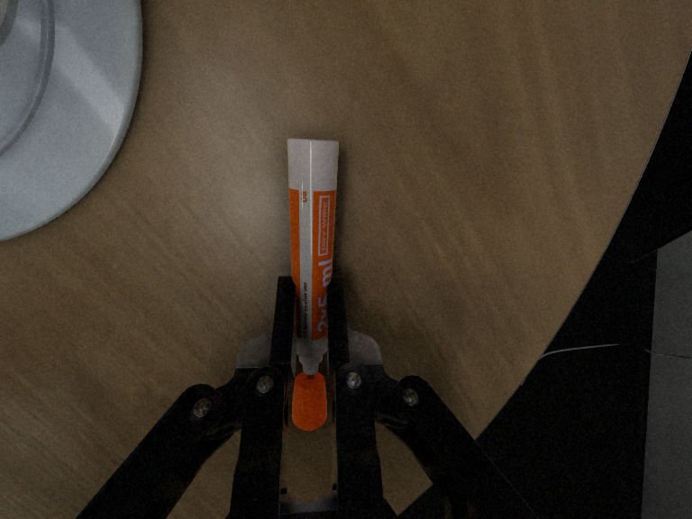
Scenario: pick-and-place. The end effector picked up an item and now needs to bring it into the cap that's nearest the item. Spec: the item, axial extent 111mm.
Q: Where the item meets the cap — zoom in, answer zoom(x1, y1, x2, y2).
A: zoom(260, 310, 360, 410)
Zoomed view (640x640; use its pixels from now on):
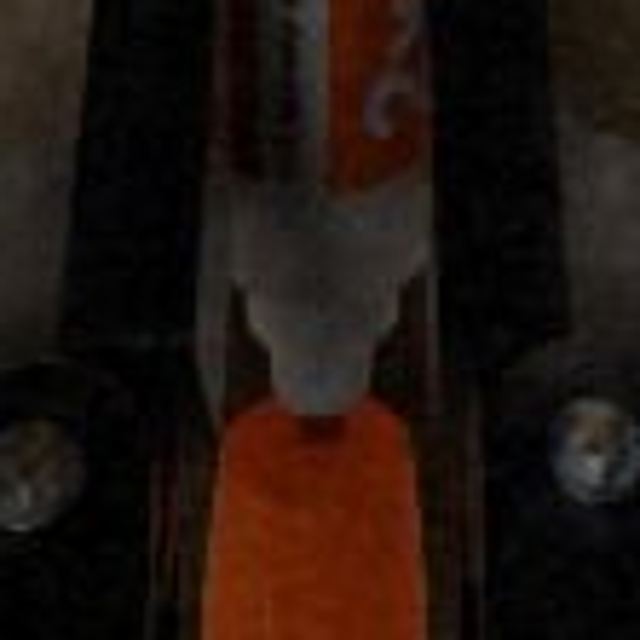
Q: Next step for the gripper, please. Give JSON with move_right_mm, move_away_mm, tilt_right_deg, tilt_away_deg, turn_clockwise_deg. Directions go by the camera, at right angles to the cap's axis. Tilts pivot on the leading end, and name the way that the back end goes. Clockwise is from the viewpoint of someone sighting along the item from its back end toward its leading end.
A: {"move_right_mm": -0.3, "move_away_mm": 2.1, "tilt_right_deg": 0, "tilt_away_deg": 5, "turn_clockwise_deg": 0}
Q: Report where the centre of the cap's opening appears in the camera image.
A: (316, 446)
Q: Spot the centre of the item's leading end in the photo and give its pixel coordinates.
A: (320, 434)
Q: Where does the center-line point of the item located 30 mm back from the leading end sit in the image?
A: (324, 110)
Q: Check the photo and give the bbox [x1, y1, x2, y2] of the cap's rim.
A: [236, 394, 397, 503]
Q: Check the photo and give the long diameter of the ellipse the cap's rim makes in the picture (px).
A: 162 px
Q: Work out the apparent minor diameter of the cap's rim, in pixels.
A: 108 px
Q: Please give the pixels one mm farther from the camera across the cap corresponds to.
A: 8.5
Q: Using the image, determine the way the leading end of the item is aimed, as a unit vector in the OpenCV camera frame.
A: [-0.05, 0.93, 0.37]
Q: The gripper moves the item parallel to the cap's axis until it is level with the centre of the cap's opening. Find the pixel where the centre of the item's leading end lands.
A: (320, 464)
